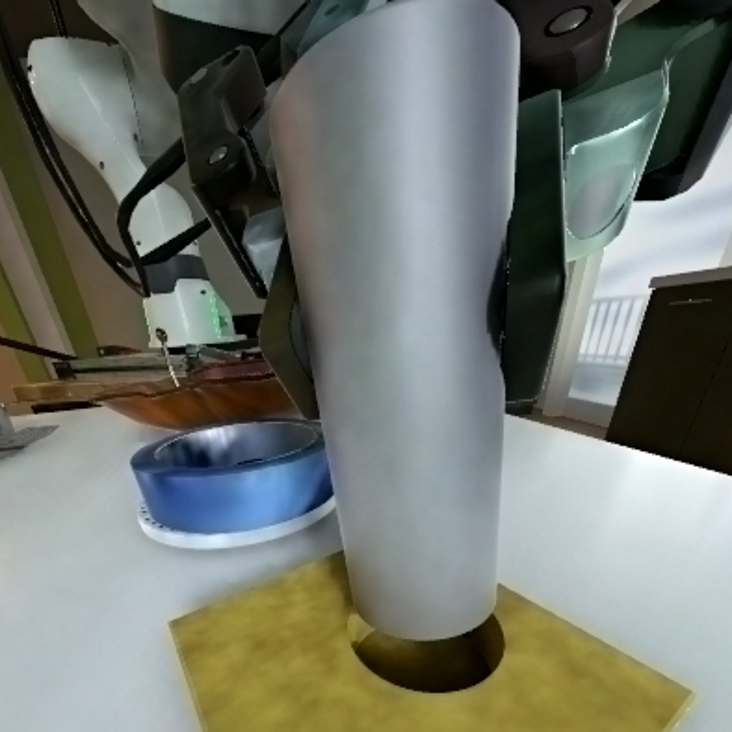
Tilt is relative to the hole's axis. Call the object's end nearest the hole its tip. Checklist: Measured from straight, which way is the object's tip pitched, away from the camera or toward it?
The tip is pitched 2.8° toward the camera.
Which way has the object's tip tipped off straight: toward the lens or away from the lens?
Toward the lens, by 2.8°.
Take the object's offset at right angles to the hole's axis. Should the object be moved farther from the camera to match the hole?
No
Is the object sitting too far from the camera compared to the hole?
Yes
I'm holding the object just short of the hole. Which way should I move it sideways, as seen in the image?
Right.
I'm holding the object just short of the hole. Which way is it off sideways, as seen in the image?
Left.
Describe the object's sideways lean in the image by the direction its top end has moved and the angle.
Left, 6.3°
